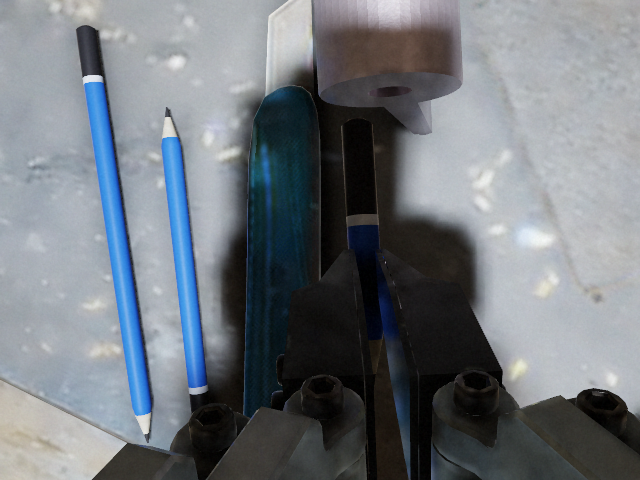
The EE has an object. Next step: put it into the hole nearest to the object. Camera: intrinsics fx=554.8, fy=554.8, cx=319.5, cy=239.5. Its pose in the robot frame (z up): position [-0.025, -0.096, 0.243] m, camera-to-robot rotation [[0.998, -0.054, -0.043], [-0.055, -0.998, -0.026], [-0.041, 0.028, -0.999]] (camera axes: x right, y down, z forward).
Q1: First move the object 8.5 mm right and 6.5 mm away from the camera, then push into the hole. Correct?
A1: No. Swing the object's tail end 6° away from the camera, pivoting on its leading end. Then make that move, and push it straight in.

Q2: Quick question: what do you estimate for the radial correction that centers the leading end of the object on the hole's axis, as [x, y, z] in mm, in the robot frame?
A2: [8.9, 0.0, -5.9]

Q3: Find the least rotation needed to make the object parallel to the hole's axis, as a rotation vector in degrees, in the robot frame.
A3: [6, 0, 0]

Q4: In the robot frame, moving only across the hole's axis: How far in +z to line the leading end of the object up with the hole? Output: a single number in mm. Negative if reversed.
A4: -5.9
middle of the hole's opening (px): [389, 91]
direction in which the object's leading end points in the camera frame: [-0.05, -1.00, 0.08]

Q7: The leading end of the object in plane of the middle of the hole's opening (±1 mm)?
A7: no
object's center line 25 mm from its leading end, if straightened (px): [361, 222]
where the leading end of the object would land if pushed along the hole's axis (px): [354, 88]
